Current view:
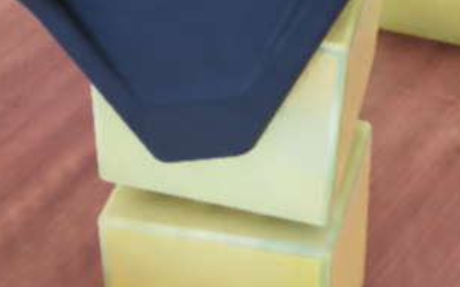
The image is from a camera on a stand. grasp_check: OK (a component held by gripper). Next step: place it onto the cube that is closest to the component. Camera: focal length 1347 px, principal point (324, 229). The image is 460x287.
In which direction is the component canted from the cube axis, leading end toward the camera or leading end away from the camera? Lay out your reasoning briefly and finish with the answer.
Leading end at (242, 116)
10 mm back along its center line: (244, 59)
If it were straight, that would be at (241, 49)
The difference has a component of 9.2 px toward the camera
At about 4.43 px/mm, that's 9.2 / 4.43 = 2.1 mm
Its top leans asin(2.1 / 10) = 12° that way, so its leading end points away from the camera
So: Away

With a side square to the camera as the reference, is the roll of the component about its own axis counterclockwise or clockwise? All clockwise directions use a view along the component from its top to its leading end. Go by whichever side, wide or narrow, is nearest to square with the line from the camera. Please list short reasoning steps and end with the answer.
Across its leading end, its midline runs from (132, 94) to (352, 138)
Square to the camera, that would run from (128, 111) to (354, 121)
So it's rolled about 12° clockwise
So: Clockwise

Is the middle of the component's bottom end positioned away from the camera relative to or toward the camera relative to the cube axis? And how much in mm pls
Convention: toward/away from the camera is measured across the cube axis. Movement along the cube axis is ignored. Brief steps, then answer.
Leading end at (242, 116), cube at (241, 166)
Gap along the axis ≈ 6.0 mm
Pushed straight on, it lands at (242, 154)
Its miss has a component of 12.1 px away from the camera
Scale that way ≈ 4.64 px/mm
Offset = 12.1 / 4.64 = 2.6 mm
So: Away, 2.6 mm
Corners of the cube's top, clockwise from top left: (162, 89), (374, 118), (333, 255), (93, 219)
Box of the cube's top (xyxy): [93, 89, 374, 255]
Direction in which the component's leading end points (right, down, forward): [-0.07, 0.62, 0.78]
